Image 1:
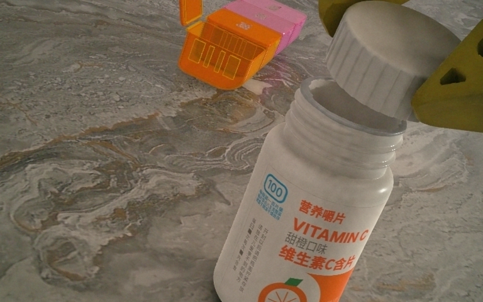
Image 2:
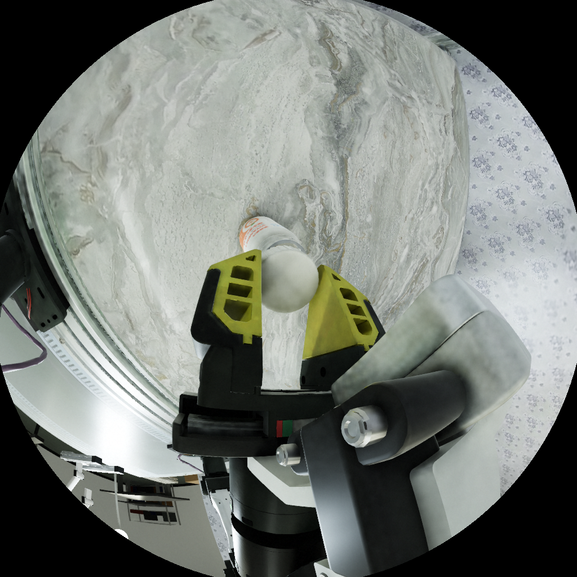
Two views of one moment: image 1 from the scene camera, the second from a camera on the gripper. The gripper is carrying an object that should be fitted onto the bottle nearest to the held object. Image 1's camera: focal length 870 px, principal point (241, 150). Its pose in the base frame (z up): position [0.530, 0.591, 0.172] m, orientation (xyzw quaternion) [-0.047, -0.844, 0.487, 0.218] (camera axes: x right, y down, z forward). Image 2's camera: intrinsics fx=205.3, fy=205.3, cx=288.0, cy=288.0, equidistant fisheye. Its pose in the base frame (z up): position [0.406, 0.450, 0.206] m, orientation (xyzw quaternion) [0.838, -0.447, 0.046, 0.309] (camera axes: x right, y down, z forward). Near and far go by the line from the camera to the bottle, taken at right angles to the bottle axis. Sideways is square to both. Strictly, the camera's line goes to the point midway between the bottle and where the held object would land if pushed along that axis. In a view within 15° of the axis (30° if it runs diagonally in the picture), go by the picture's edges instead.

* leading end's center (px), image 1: (389, 78)
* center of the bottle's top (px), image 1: (354, 103)
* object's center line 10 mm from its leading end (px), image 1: (402, 52)
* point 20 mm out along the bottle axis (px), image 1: (380, 45)
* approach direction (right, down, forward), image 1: [-0.32, 0.84, 0.43]
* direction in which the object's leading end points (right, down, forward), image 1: [-0.30, 0.74, 0.60]
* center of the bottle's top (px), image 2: (284, 263)
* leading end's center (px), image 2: (282, 276)
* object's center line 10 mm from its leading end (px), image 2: (285, 280)
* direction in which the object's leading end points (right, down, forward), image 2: [-0.27, -0.34, 0.90]
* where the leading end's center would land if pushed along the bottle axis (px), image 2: (276, 269)
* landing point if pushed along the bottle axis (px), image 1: (375, 110)
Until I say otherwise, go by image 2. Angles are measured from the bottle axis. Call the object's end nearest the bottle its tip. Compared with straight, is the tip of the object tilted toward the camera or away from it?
The tip is tilted 11° away from the camera.
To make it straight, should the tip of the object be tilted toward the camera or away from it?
The tip should be tilted 11° toward the camera.
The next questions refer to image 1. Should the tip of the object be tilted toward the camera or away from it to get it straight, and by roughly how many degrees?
Toward the camera, 11°
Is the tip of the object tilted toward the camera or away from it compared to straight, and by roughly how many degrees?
Away from the camera, 11°
